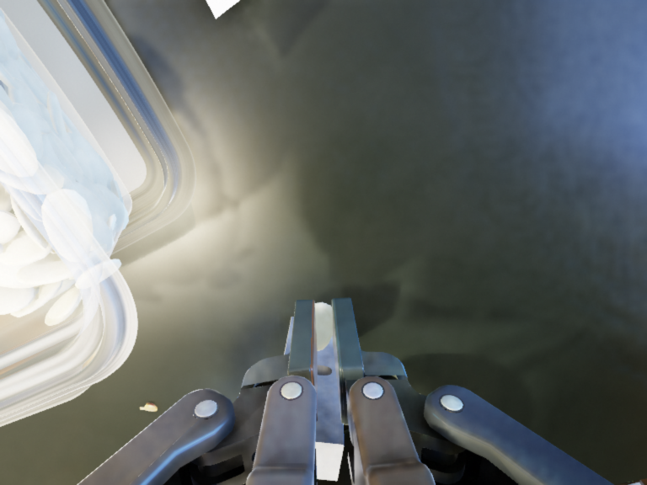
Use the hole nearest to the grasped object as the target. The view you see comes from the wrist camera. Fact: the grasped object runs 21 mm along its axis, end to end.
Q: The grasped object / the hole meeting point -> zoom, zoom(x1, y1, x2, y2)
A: zoom(250, 280, 380, 410)
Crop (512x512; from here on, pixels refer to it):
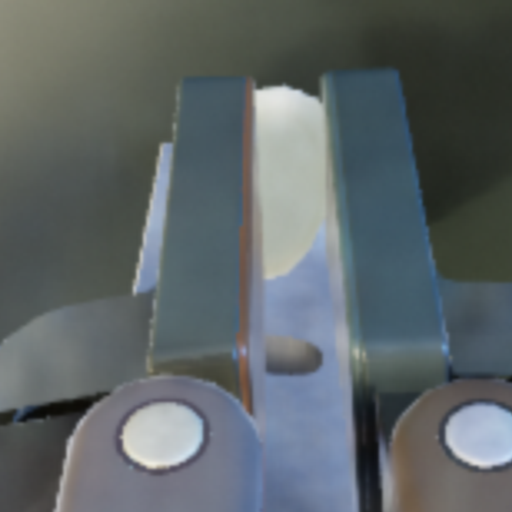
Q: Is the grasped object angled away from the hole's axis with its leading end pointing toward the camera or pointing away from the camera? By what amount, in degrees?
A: toward, 7 deg
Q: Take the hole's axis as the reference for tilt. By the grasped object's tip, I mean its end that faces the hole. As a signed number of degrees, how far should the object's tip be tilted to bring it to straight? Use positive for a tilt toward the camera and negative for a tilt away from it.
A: -7°
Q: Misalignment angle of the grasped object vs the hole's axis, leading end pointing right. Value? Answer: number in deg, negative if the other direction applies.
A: 0
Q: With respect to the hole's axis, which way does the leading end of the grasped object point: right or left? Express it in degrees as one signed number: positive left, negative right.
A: 0
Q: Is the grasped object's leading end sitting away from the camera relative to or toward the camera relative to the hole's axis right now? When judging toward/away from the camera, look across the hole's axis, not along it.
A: away
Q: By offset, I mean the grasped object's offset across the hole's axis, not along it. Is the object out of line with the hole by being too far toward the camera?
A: No
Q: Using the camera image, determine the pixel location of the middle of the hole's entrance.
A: [251, 352]
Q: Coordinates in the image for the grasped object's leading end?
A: [261, 277]
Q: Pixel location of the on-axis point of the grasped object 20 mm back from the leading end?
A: [282, 95]
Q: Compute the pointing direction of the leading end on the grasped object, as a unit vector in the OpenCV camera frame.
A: [-0.10, 0.93, 0.36]
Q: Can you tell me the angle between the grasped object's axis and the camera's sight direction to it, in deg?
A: 52 deg
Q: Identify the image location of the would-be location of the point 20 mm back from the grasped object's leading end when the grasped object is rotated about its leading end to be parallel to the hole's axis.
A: [279, 109]
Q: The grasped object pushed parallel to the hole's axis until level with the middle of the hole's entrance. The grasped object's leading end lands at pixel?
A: [253, 345]
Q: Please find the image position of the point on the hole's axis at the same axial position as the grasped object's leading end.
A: [259, 284]
